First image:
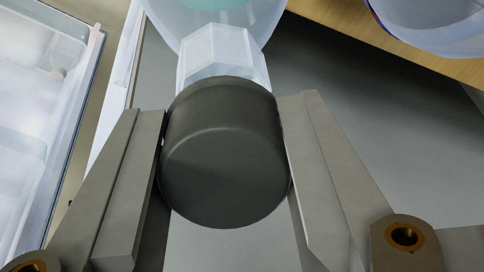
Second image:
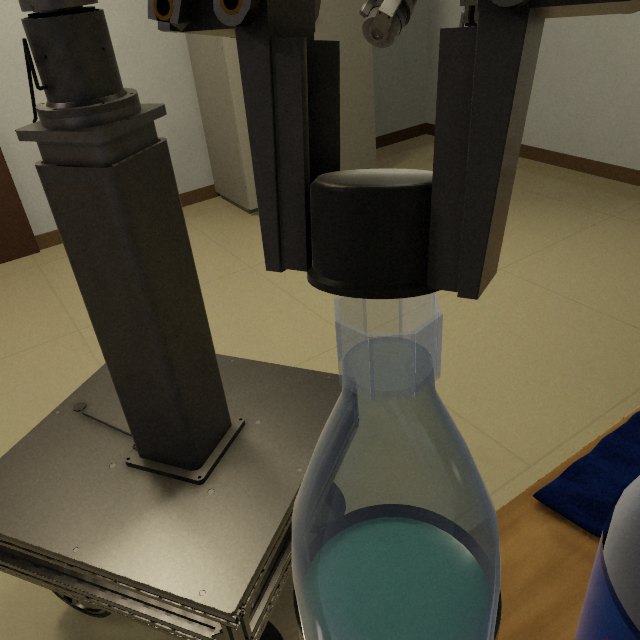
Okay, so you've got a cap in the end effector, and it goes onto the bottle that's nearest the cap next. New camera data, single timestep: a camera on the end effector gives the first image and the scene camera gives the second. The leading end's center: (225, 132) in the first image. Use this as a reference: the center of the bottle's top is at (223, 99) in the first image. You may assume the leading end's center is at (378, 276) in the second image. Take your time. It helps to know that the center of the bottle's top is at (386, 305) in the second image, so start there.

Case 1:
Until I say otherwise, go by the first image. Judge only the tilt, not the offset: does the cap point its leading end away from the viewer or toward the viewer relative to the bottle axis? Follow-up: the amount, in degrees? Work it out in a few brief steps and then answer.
If it were straight, the cap would be seen about 42° from end-on
It's seen about 30° from end-on
Its back end leans 42 - 30 = 12° toward the viewer, so its leading end points away from the viewer
Answer: Away, 12°

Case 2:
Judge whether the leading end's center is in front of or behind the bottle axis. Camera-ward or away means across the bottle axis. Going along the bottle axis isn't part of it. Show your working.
The first image: leading end at (225, 132), bottle at (223, 99)
The second image: leading end at (378, 276), bottle at (386, 305)
Let g be the gap along the axis, d the offset away from the first image's camera, and s the offset to the right in the first image
s ≈ -0.1 mm
In the first image it looks 10.3 mm out along the axis: 0.62 g + 0.79 d = 10.3
In the second image it looks 7.8 mm out along the axis: 0.85 g - 0.47 d - 0.22 s = 7.8
Solving: g = 11.4 mm, d = 4.1 mm
Answer: Behind

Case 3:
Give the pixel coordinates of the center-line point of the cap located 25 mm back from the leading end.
(224, 181)

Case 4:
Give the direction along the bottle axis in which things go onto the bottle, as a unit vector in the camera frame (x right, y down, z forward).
[-0.07, -0.68, 0.73]

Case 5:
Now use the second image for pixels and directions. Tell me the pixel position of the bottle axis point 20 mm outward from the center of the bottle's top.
(384, 240)

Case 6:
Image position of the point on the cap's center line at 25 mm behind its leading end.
(380, 179)

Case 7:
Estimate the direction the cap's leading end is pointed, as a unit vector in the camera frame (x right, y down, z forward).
[0.03, 0.94, 0.35]

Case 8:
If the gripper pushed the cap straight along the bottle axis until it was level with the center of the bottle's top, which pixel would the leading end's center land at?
(380, 312)

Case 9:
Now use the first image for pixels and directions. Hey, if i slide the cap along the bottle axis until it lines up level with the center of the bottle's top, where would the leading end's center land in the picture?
(223, 109)

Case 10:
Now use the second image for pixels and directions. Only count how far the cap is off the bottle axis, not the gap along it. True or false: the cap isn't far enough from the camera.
True

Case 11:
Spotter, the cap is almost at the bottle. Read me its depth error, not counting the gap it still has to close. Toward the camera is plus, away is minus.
+3.7 mm
